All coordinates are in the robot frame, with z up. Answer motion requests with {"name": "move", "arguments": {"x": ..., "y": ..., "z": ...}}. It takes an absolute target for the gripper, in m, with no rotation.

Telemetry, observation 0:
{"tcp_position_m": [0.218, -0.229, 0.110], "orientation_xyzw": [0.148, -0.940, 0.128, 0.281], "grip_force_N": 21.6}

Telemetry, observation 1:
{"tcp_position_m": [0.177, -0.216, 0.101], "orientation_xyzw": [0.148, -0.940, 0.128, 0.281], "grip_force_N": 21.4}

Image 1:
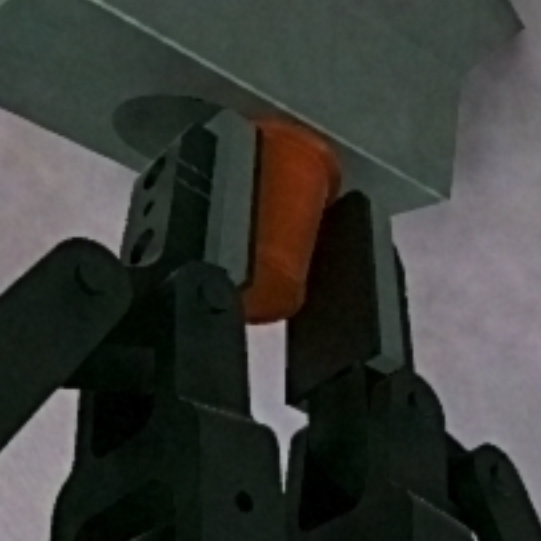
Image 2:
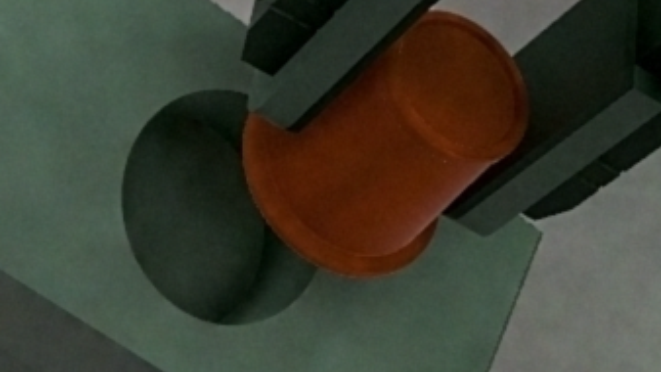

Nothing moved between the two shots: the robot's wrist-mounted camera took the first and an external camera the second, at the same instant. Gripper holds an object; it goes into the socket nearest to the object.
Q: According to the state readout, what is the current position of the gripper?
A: [0.177, -0.216, 0.101]
